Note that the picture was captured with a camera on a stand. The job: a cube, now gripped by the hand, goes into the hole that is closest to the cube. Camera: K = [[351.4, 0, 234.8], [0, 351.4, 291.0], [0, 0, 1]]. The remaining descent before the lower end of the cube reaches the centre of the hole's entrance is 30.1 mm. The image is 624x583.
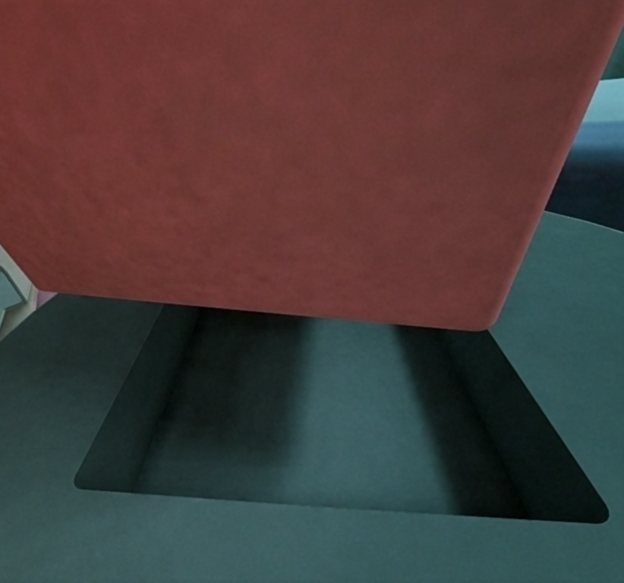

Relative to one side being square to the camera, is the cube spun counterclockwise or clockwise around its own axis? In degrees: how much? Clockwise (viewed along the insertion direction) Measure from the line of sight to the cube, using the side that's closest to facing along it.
Clockwise, 19°
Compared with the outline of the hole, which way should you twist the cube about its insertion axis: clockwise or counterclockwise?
Twist it counterclockwise.
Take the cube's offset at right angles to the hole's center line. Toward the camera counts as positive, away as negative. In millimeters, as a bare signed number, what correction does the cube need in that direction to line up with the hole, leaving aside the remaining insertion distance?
10.6
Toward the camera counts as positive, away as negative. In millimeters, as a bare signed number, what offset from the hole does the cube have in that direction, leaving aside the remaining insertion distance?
-10.6
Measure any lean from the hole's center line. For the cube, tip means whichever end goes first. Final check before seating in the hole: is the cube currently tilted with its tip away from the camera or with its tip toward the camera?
It is tilted with its tip 10° away from the camera.
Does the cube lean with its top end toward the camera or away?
toward
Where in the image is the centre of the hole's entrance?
(295, 329)
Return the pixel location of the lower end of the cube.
(266, 188)
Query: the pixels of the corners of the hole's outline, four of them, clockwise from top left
(185, 262), (425, 236), (619, 524), (66, 493)
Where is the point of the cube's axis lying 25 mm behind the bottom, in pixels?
(241, 47)
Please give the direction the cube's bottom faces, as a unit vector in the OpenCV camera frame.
[0.21, 0.71, 0.67]
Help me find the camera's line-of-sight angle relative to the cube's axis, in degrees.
63°
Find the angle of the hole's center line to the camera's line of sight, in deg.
50°
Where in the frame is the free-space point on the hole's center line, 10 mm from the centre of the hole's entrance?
(291, 293)
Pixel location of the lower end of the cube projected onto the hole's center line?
(278, 204)
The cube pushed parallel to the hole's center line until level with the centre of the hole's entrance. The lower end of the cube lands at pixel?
(283, 303)
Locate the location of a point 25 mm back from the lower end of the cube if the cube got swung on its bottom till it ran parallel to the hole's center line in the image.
(244, 44)
